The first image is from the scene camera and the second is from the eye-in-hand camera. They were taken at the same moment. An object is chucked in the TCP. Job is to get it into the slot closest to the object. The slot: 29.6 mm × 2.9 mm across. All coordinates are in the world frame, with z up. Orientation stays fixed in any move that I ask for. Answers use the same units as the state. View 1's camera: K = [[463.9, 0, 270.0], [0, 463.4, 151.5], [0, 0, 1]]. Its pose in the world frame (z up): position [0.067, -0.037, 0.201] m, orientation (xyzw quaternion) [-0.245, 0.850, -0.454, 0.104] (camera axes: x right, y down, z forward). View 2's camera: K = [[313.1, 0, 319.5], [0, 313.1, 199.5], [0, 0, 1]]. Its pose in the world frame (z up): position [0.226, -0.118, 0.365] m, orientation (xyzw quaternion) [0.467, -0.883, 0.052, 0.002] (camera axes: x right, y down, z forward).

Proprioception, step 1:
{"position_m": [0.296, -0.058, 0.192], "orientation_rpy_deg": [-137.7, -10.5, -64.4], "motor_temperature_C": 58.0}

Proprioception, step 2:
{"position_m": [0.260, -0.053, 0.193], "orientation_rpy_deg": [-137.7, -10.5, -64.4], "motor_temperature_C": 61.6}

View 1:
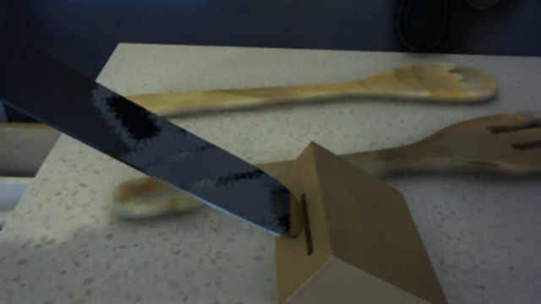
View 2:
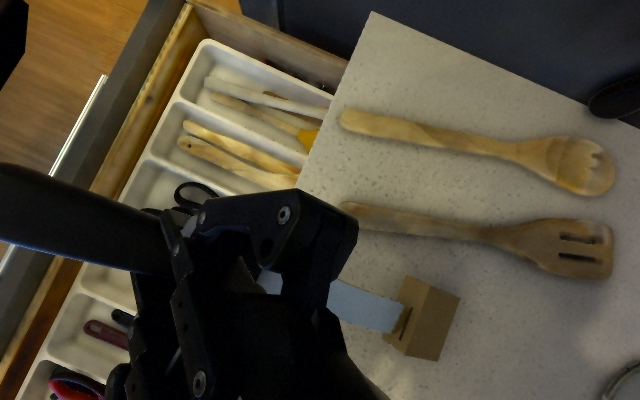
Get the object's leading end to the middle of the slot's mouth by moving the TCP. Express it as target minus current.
[-0.001, 0.001, 0.000]
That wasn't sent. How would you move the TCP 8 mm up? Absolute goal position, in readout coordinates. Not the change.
[0.260, -0.053, 0.201]
